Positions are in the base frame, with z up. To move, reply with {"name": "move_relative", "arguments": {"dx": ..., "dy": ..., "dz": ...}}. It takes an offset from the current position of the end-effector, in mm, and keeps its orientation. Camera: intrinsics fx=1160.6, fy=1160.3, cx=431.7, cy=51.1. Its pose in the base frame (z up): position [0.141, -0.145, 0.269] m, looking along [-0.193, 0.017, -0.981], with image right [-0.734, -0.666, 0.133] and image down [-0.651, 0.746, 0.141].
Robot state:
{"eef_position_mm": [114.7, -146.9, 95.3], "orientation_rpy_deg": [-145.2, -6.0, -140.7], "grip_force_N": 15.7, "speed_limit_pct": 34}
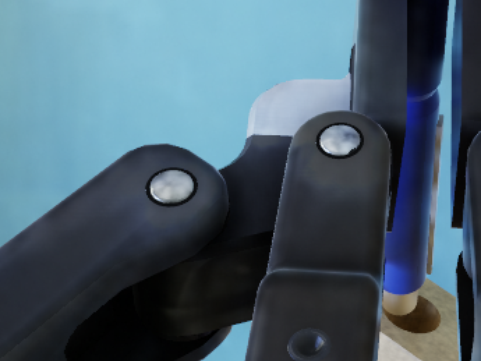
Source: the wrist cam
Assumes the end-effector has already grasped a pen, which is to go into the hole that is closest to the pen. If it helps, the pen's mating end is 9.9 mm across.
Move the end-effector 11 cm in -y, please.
{"name": "move_relative", "arguments": {"dx": 0.0, "dy": -110.0, "dz": 0.0}}
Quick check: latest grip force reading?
15.7 N
